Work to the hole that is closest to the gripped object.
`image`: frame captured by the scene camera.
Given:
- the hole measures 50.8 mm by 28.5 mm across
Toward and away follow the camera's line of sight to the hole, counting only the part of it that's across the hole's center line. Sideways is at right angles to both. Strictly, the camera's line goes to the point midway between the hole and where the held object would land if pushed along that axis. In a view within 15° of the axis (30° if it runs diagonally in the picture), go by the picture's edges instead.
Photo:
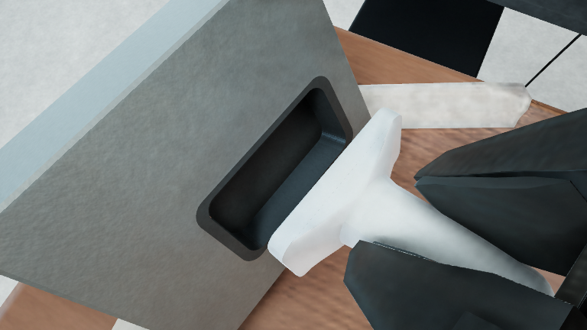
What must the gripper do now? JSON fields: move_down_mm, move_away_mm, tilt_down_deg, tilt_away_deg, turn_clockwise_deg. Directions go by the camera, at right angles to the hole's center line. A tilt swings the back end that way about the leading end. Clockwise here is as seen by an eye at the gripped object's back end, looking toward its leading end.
{"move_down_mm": 1.9, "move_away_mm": -0.5, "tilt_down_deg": -7, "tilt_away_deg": -16, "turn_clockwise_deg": 0}
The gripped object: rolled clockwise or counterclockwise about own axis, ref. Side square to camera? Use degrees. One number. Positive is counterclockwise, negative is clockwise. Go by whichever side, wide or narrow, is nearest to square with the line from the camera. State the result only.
-15
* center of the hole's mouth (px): [286, 171]
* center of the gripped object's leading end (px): [334, 188]
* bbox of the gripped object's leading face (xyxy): [261, 99, 385, 268]
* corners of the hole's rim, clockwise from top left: [318, 81], [349, 141], [256, 255], [201, 211]
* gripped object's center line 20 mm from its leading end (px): [397, 232]
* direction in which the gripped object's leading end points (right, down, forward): [-0.73, -0.50, 0.47]
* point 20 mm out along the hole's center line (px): [332, 195]
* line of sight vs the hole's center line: 45°
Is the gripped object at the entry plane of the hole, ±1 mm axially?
no
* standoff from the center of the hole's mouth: 19.1 mm
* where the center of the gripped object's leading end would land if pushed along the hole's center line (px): [290, 166]
